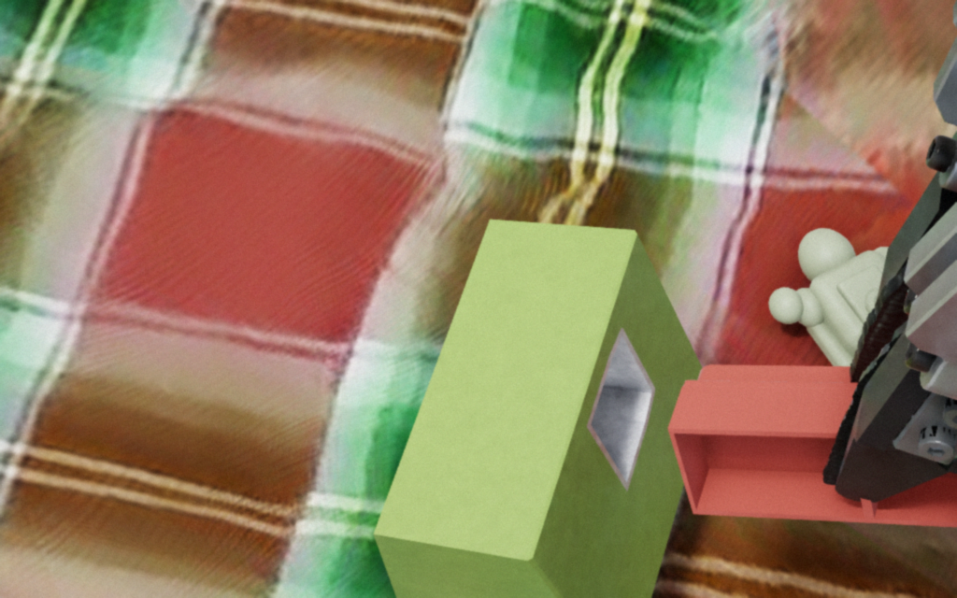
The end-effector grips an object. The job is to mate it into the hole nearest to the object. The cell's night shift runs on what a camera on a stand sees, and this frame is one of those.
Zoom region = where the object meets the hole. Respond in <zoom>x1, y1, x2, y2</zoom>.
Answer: <zoom>460, 188, 870, 598</zoom>
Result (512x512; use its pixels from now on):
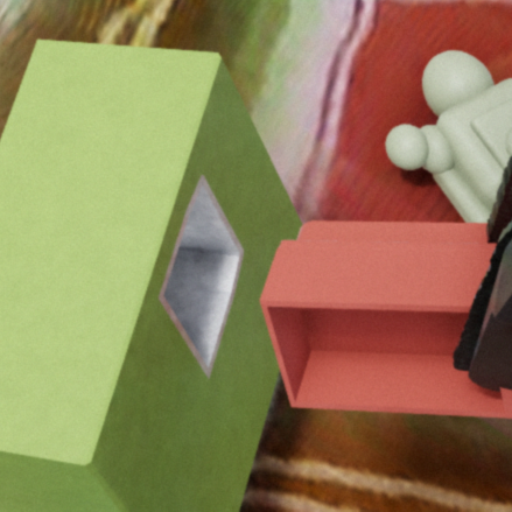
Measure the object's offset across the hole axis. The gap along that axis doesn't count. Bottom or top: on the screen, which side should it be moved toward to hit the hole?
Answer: top
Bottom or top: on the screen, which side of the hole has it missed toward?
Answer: bottom
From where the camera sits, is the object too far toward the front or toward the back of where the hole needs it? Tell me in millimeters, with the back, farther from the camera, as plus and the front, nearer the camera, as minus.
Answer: -2.1 mm
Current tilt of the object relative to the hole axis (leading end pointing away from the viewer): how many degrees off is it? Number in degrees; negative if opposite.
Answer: -2
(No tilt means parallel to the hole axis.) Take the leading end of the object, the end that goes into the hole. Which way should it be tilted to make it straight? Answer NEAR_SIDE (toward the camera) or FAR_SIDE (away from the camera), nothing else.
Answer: FAR_SIDE
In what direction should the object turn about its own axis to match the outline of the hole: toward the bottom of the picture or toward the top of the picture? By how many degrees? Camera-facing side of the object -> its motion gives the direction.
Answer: 17° down
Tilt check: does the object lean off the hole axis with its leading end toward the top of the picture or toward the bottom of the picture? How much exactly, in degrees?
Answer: 5° down
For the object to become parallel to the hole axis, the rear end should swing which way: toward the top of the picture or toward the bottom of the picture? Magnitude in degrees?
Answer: 5° down
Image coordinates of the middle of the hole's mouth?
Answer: (204, 275)
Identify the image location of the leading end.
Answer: (290, 310)
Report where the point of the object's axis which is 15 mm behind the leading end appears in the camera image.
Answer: (387, 313)
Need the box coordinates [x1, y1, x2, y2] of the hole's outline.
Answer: [163, 180, 242, 368]
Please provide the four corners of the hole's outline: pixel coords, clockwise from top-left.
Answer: (200, 180), (242, 257), (208, 368), (163, 295)
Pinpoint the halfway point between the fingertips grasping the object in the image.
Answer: (495, 336)
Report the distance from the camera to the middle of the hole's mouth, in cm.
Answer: 33.7 cm
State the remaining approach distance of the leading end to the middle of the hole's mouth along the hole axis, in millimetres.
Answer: 15.3 mm
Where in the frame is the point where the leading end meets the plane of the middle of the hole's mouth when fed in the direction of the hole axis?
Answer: (196, 298)
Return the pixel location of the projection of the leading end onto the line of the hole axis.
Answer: (297, 287)
